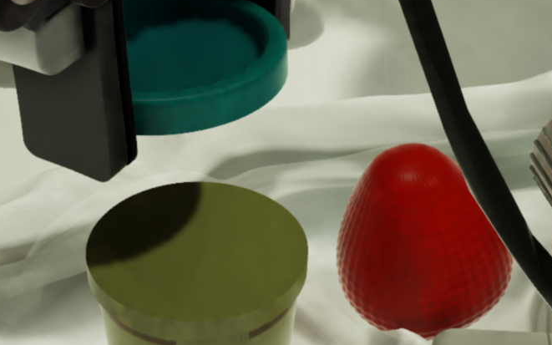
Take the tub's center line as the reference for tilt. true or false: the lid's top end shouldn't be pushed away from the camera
true
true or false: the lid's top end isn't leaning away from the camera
false
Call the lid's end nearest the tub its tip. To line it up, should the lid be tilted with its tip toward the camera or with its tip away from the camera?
Tilt it 2.1° with its tip away from the camera.
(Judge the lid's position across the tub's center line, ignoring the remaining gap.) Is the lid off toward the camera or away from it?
away
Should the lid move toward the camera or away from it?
toward
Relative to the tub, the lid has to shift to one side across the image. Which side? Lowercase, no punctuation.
right
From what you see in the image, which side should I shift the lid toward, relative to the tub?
The right
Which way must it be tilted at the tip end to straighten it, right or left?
left
